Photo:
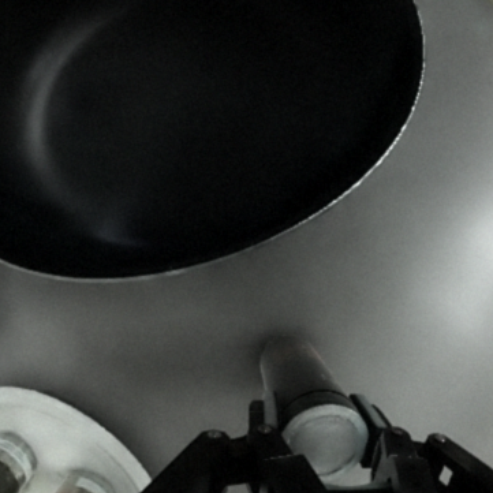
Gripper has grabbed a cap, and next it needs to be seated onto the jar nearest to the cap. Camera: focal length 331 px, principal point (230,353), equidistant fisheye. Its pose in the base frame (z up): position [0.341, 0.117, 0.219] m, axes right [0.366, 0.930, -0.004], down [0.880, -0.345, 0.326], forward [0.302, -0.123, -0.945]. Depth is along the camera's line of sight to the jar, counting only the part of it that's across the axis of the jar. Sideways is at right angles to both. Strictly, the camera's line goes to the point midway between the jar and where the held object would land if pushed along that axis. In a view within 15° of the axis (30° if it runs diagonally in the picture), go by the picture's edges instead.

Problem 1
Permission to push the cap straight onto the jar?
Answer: Yes. It's lined up and straight, so guide it straight on.

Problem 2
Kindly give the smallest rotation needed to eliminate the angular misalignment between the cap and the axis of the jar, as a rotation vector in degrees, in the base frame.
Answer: [-1, 1, 0]

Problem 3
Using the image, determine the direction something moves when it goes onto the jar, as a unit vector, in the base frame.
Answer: [0.00, 0.00, -1.00]

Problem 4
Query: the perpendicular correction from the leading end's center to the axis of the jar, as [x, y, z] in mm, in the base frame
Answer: [0.2, 0.4, 0.0]
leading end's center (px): (318,431)
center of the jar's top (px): (317,428)
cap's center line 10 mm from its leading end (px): (322,443)
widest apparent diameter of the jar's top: 86 px
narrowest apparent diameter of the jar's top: 69 px
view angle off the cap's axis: 35°
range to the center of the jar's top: 15.7 cm
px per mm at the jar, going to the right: 2.1
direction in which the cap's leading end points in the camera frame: [0.03, -0.32, 0.95]
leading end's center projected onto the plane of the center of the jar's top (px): (316,428)
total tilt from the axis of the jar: 2°
